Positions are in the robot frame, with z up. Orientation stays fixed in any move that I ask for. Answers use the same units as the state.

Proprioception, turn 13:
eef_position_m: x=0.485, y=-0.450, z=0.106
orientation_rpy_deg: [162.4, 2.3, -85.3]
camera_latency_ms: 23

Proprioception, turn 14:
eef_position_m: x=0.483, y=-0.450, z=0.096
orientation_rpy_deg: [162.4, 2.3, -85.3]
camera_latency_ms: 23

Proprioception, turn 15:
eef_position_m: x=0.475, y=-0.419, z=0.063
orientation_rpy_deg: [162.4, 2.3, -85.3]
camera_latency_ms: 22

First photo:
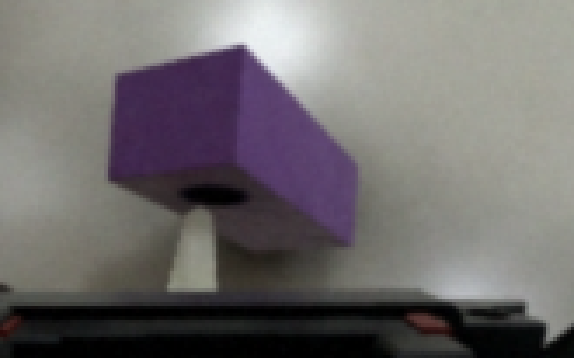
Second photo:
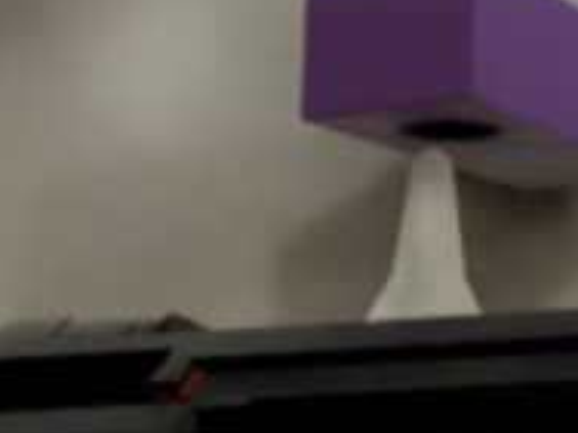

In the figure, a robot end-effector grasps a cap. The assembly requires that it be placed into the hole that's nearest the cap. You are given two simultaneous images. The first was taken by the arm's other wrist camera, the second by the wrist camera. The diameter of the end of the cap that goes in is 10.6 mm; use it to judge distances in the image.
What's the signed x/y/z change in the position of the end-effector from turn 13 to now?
x=-0.010, y=0.031, z=-0.043

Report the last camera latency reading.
22 ms
